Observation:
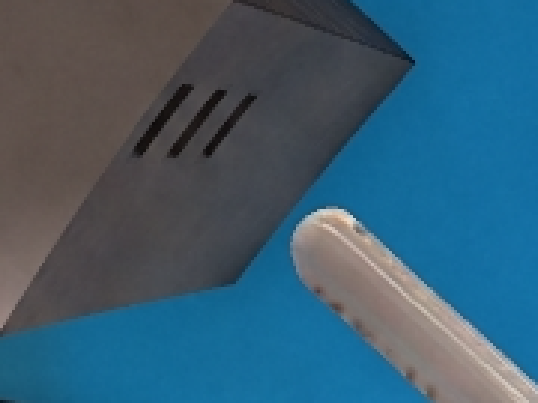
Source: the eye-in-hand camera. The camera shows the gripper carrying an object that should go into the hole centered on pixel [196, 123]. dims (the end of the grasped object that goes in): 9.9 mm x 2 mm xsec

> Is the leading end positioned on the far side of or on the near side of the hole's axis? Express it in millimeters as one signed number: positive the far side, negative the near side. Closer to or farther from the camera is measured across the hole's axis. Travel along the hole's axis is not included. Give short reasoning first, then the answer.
Leading end at (301, 221), hole at (196, 123)
Gap along the axis ≈ 22.6 mm
Pushed straight in, it lands at (182, 106)
Its miss has a component of 22.2 px to the near side
Scale that way ≈ 2.92 px/mm
Offset = 22.2 / 2.92 = 7.6 mm
Final answer: -7.6
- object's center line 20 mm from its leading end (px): (418, 330)
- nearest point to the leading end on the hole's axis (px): (311, 234)
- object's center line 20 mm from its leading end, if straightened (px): (417, 331)
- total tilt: 1 deg
